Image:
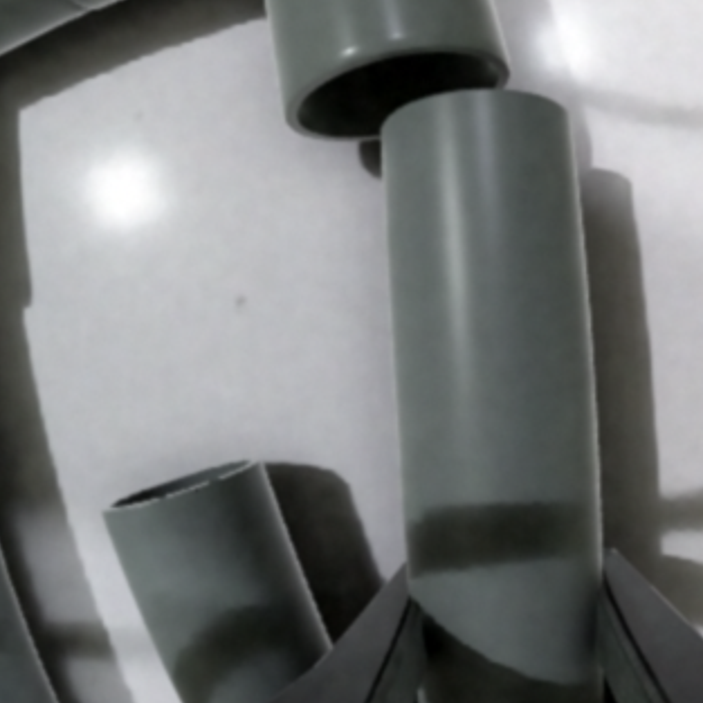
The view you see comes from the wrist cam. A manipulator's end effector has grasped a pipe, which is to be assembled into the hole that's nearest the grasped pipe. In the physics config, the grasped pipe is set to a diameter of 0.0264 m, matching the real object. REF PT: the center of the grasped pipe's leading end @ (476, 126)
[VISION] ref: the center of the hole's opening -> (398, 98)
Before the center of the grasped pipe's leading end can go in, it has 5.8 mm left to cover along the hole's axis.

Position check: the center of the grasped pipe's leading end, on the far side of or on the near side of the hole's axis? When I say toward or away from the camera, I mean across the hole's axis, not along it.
Far side

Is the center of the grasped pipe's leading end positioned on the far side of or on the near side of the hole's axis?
Far side

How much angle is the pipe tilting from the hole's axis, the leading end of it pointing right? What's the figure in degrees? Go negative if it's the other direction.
9
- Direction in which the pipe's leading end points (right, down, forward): [-0.06, -1.00, 0.07]
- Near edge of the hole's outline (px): (382, 58)
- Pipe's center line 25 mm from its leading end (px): (488, 304)

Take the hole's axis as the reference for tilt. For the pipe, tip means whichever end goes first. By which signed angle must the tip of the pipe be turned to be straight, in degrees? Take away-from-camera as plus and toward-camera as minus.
-3°

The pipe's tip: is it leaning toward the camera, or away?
away
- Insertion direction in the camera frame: [-0.22, -0.98, 0.02]
